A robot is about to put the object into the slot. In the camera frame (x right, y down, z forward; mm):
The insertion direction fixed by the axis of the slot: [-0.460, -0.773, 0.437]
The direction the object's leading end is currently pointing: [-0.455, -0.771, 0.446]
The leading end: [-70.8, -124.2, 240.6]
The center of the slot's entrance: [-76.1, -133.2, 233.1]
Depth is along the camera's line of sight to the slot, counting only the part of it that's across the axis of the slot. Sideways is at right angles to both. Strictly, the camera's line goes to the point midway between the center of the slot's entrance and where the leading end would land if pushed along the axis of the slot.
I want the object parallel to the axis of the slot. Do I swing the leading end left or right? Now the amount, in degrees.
0°
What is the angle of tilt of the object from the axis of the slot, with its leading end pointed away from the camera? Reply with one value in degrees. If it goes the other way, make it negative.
+1
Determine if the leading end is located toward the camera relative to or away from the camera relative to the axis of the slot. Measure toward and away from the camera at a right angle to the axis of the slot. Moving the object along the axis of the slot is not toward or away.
Away
